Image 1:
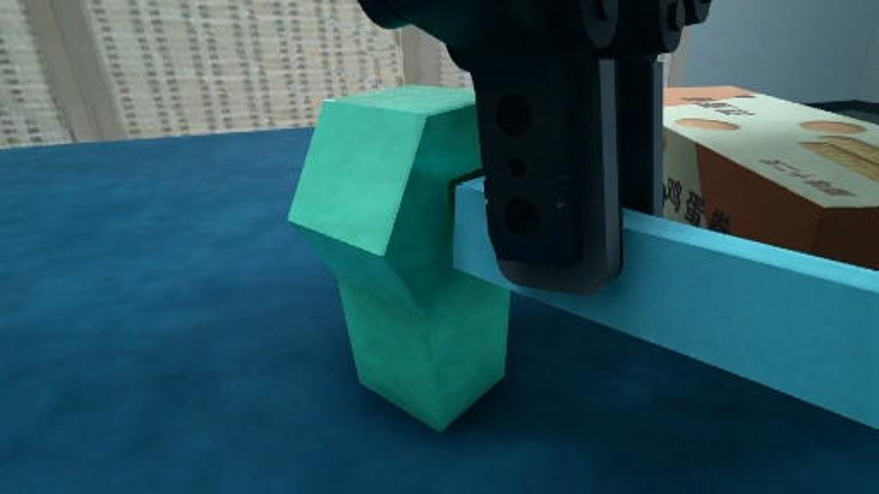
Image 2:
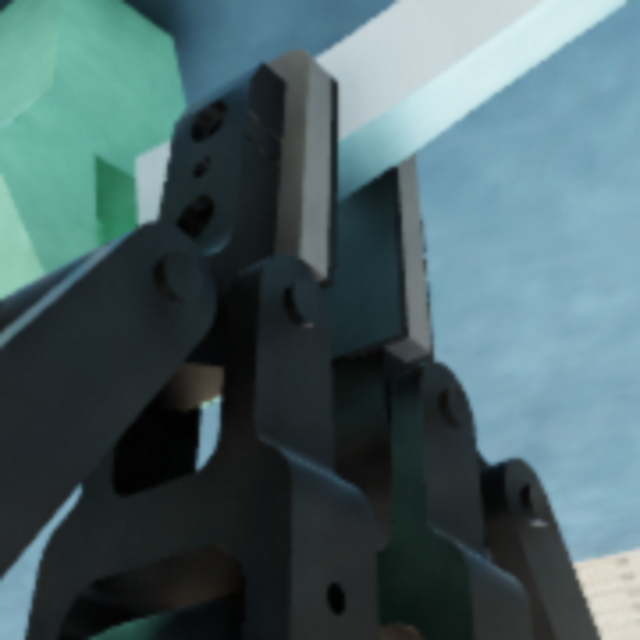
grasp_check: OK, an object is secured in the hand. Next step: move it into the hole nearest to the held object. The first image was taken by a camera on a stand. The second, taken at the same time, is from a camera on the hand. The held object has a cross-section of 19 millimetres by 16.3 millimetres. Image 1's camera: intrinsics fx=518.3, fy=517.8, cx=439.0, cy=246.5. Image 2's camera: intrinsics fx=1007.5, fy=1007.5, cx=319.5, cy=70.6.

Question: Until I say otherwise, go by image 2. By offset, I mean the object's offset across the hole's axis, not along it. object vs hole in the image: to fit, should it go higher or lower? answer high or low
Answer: high
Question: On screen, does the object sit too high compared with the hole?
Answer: No
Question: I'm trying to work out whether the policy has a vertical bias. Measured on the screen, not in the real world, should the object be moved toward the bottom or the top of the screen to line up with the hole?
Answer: Top
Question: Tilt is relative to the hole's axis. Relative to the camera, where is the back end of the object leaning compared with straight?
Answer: Away from the camera
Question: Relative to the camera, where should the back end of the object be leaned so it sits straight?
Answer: Toward the camera
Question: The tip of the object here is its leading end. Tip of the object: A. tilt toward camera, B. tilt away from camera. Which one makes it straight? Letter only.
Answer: B
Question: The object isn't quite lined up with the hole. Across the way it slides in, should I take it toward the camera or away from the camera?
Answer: toward
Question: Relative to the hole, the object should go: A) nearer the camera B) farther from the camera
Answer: A
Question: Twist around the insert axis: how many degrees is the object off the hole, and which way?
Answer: 4°, clockwise
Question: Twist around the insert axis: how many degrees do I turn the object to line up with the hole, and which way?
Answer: 4°, counterclockwise
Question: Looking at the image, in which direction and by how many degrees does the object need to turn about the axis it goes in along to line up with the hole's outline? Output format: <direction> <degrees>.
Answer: counterclockwise 4
